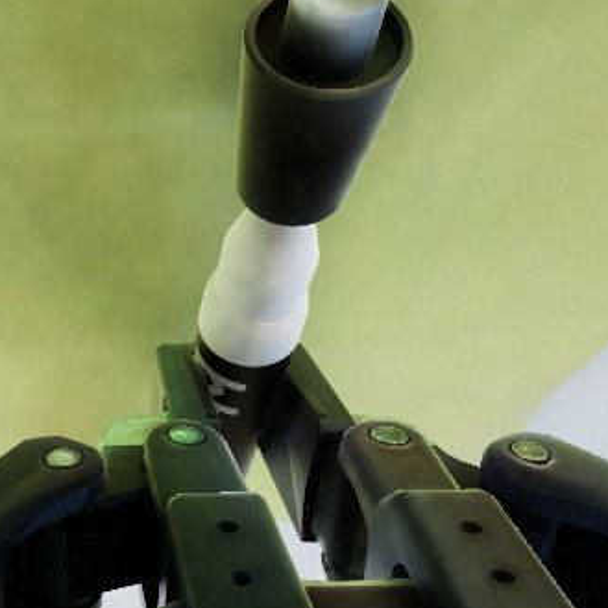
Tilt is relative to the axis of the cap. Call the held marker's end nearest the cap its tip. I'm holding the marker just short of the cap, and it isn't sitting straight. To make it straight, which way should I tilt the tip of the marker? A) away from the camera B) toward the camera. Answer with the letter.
B
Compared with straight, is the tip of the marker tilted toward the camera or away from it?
The tip is tilted 4° away from the camera.
